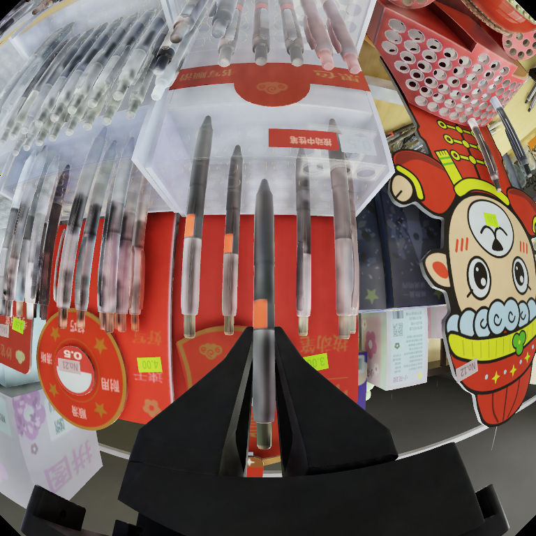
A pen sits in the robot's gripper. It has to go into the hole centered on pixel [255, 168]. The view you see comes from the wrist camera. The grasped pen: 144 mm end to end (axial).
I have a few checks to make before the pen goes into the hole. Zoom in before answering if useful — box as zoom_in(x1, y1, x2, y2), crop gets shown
zoom_in(220, 130, 320, 230)
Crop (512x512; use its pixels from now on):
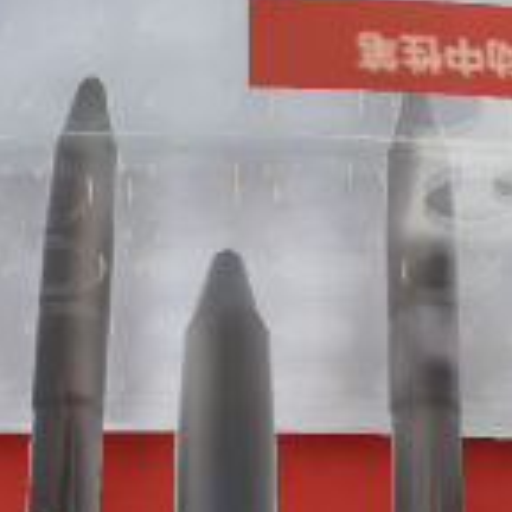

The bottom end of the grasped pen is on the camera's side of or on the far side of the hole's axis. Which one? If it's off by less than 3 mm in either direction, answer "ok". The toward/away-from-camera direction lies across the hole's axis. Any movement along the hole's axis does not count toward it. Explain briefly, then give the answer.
Leading end at (227, 255), hole at (183, 196)
Gap along the axis ≈ 3.9 mm
Pushed straight in, it lands at (227, 228)
Its miss has a component of 31.6 px away from the camera
Scale that way ≈ 4.6 px/mm
Offset = 31.6 / 4.6 = 6.9 mm
Answer: far side

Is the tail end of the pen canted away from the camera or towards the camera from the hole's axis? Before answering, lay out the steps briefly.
Leading end at (227, 255)
30 mm back along its center line: (225, 456)
If it were straight, that would be at (225, 482)
The difference has a component of 21.3 px towards the camera
At about 3.52 px/mm, that's 21.3 / 3.52 = 6.1 mm
Its tail end leans asin(6.1 / 30) = 12° that way, so its leading end points away from the camera
Answer: towards
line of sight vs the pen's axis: 46 degrees
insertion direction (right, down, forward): [0.00, -0.98, 0.21]
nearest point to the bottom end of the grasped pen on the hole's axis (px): (182, 223)
